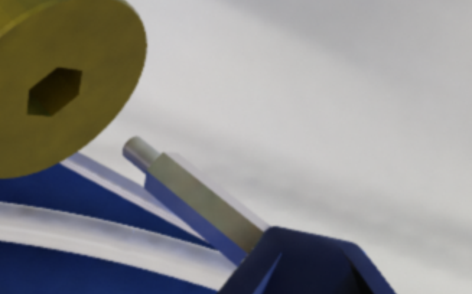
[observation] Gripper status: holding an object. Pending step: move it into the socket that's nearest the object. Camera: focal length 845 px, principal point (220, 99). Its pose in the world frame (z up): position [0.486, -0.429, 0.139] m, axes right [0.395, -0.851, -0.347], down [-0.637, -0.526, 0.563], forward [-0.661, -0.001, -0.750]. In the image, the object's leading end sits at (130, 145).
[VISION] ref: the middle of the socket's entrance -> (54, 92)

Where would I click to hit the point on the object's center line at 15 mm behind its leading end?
(223, 221)

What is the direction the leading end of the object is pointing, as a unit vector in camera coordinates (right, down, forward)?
[-0.72, -0.52, 0.46]

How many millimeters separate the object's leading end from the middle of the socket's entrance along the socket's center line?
14 mm

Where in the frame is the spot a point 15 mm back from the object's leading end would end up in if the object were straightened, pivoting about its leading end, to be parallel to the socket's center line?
(211, 234)

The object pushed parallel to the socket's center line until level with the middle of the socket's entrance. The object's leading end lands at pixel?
(63, 72)

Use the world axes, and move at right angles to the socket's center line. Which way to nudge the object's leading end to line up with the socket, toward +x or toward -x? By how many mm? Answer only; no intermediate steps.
-x, 3 mm

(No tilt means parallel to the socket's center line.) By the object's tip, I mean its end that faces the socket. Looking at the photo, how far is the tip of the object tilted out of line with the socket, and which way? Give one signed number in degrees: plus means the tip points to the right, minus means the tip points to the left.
-7.4°

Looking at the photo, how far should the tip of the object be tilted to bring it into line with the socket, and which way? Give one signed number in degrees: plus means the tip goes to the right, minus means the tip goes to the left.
7.4°

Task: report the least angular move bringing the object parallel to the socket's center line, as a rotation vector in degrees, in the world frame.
[-5, -3, -4]

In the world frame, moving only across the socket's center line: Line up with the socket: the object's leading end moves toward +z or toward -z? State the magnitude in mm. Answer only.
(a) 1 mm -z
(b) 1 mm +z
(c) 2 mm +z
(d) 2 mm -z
b

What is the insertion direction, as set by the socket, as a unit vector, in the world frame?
[-0.17, 0.86, -0.48]

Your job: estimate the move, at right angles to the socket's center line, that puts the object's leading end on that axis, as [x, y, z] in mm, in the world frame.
[-3.1, -0.2, 0.8]

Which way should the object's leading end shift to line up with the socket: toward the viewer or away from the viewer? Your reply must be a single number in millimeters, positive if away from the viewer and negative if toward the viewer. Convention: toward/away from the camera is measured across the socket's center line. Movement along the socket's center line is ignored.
2

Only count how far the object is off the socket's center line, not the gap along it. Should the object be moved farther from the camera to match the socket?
Yes

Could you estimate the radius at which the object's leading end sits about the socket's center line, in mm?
3 mm
